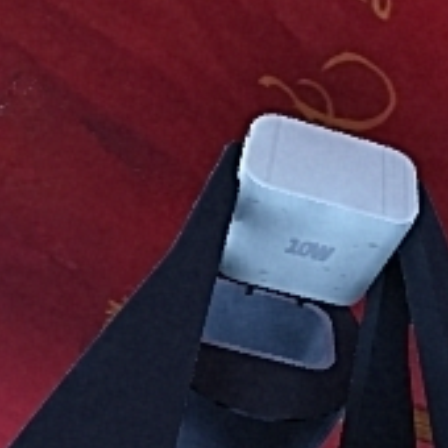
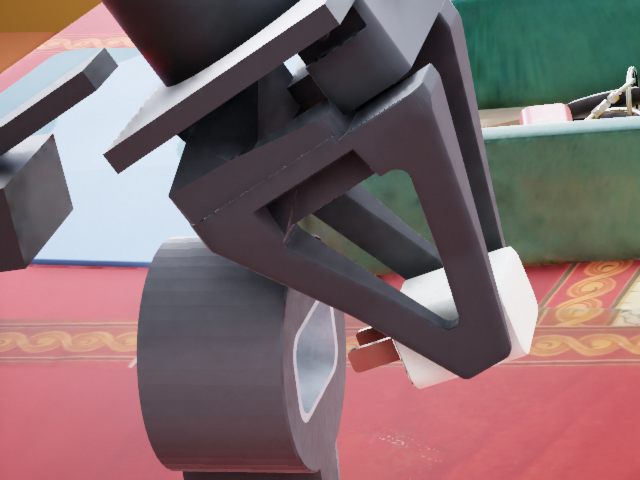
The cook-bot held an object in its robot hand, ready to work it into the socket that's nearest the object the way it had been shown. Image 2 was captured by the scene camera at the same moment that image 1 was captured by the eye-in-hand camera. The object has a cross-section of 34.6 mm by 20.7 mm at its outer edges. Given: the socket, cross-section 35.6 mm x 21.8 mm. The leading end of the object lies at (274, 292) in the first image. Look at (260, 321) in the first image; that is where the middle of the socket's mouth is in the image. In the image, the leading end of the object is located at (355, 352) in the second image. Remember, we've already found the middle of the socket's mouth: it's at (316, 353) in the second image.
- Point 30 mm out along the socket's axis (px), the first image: (302, 230)
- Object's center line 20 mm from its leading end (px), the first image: (297, 245)
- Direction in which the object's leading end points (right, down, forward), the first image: [-0.30, 0.59, 0.75]
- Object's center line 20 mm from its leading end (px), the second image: (426, 329)
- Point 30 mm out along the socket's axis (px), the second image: (428, 352)
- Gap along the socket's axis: 10.6 mm
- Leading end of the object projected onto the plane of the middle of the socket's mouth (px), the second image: (316, 352)
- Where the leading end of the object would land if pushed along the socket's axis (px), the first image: (260, 321)
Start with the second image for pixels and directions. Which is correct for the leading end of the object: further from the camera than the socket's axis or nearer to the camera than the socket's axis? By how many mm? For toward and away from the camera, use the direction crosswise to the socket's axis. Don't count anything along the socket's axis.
0.1 mm nearer
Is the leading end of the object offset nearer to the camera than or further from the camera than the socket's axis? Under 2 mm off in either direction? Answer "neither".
neither
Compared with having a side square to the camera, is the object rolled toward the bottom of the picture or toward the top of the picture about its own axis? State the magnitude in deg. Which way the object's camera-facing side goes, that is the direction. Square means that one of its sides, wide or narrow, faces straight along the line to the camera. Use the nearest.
19° down
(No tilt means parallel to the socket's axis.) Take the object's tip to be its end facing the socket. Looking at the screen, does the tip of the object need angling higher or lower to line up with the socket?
Higher
